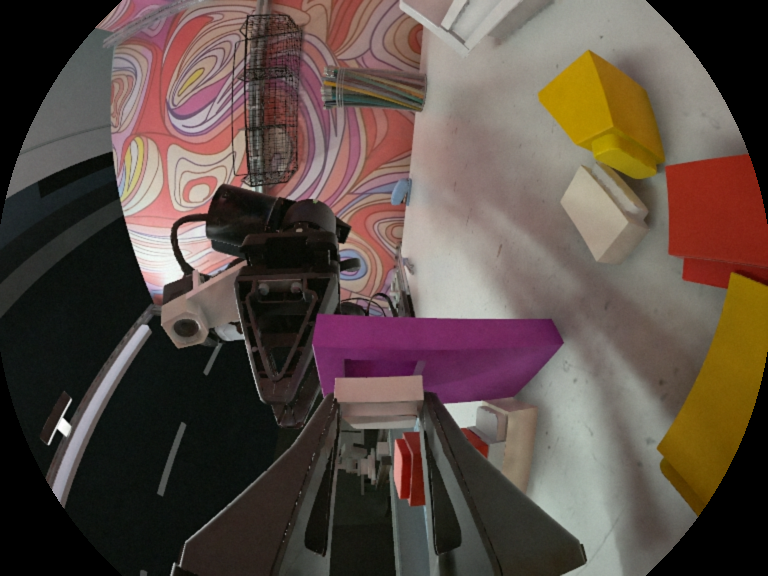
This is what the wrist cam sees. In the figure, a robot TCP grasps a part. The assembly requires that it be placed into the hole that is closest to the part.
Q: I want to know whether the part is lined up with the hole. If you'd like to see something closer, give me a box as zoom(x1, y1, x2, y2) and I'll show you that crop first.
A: zoom(320, 290, 480, 450)
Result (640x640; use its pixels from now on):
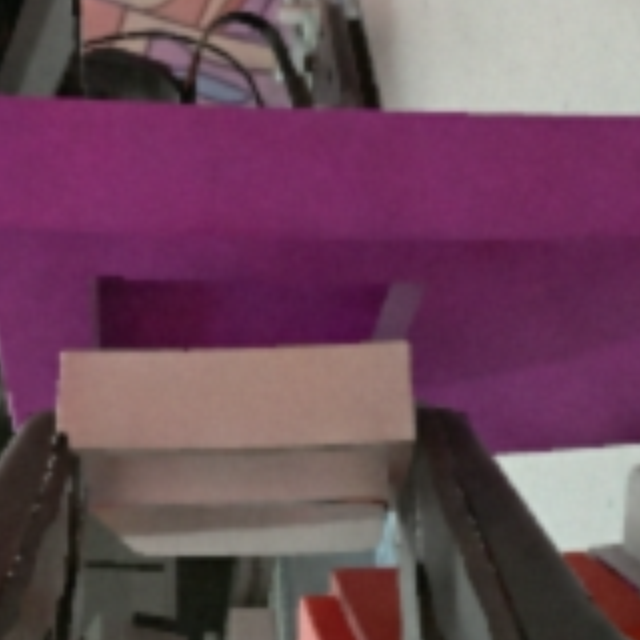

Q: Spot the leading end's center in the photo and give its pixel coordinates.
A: x=246, y=400

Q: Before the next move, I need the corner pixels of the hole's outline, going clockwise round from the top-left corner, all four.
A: x=87, y=276, x=427, y=282, x=368, y=422, x=97, y=419

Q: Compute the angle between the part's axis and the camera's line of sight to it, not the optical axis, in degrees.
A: 72

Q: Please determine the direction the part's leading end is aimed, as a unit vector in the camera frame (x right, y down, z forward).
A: [-0.01, -0.77, 0.64]

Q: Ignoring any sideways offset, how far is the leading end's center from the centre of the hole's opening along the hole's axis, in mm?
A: 6.2 mm

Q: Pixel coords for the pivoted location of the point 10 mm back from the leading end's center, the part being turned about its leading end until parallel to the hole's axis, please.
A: x=249, y=488

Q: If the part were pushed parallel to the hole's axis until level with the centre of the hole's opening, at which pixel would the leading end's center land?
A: x=244, y=348

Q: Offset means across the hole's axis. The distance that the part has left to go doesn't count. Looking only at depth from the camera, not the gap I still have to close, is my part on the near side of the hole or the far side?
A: It's on the near side.

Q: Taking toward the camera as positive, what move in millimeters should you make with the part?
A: -2.9 mm

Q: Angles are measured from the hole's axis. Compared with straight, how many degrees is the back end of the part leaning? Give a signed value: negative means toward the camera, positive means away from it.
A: +8°

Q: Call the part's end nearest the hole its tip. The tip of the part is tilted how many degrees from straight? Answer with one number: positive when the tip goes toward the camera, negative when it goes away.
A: +8°

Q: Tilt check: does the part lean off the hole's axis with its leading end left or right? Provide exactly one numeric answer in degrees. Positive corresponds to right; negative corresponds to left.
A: 1

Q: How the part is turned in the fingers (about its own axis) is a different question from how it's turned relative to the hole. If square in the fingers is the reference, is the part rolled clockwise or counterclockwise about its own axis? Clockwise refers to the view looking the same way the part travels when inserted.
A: Counterclockwise

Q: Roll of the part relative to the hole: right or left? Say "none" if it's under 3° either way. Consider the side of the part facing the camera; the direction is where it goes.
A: Left

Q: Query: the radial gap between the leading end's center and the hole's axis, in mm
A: 2.9
